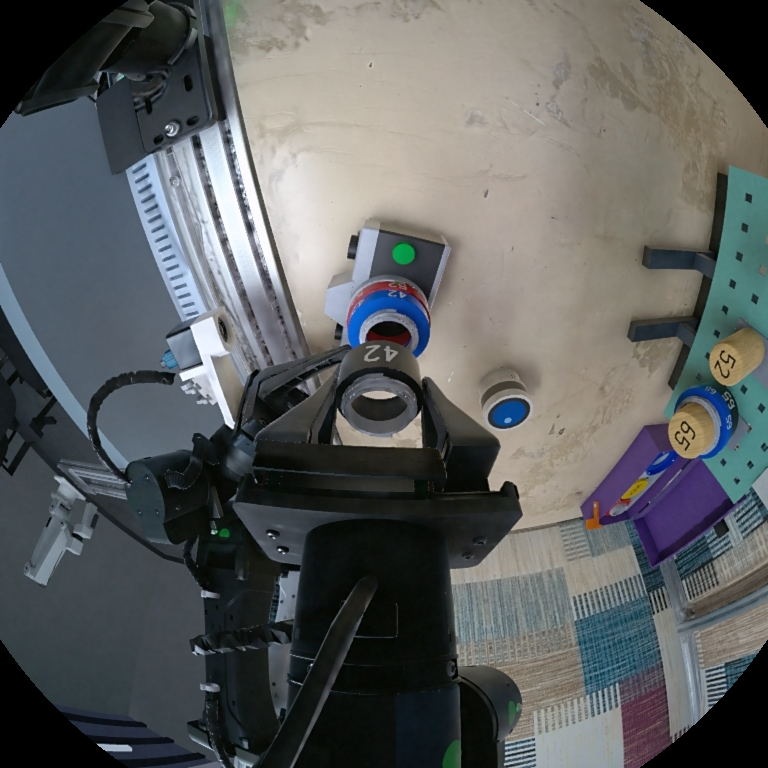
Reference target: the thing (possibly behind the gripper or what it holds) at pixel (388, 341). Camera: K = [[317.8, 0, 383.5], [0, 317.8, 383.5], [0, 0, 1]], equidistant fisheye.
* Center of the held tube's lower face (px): [380, 373]
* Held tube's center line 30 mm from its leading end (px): [379, 407]
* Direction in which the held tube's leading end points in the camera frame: [0.01, -0.65, 0.76]
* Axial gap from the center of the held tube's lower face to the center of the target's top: 32.2 mm
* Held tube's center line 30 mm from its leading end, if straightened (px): [378, 407]
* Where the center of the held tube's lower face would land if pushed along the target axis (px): [381, 344]
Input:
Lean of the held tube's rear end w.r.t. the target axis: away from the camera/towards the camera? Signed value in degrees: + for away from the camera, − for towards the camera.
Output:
0
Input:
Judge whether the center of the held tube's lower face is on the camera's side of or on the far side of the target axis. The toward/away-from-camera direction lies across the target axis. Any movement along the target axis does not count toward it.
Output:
Far side
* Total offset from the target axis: 5.8 mm
